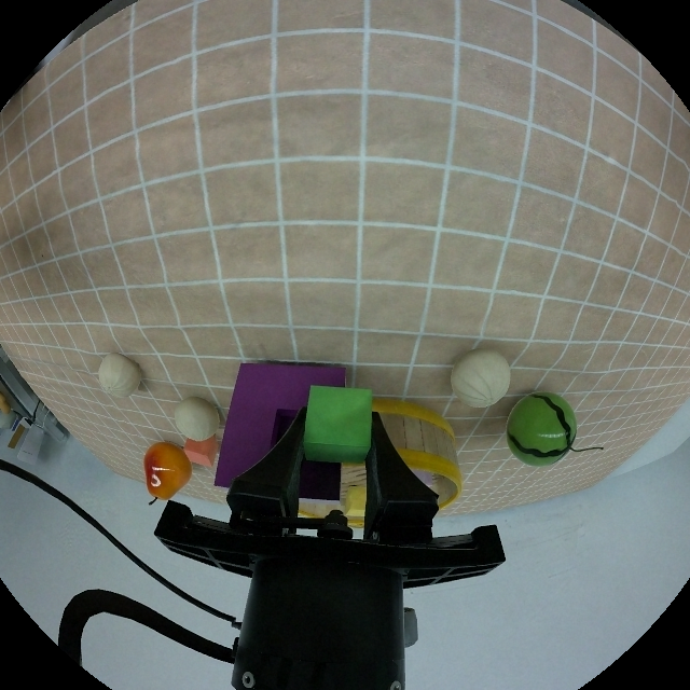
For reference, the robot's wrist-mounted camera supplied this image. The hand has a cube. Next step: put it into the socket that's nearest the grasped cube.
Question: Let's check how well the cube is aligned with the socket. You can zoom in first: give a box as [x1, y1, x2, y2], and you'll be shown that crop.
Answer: [230, 300, 470, 540]
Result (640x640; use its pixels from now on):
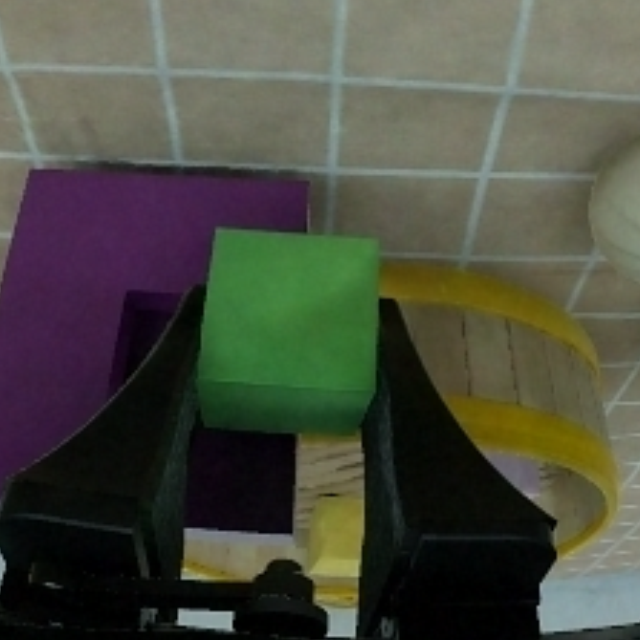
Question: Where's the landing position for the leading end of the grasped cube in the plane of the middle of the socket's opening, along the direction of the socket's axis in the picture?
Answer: [286, 376]
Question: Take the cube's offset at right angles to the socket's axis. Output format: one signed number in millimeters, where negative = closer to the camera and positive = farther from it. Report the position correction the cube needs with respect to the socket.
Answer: 11.4
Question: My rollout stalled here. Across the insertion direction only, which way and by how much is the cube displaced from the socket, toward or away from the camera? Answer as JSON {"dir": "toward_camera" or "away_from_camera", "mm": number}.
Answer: {"dir": "toward_camera", "mm": 11.4}
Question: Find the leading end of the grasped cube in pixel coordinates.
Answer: [285, 366]
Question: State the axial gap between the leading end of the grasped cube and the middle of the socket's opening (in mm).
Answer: 8.4
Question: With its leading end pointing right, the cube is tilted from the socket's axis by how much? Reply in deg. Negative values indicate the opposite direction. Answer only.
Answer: -4.9
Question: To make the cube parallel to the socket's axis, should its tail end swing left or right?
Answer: left
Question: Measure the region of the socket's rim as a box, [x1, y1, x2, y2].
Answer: [102, 289, 263, 433]
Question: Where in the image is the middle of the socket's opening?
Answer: [184, 359]
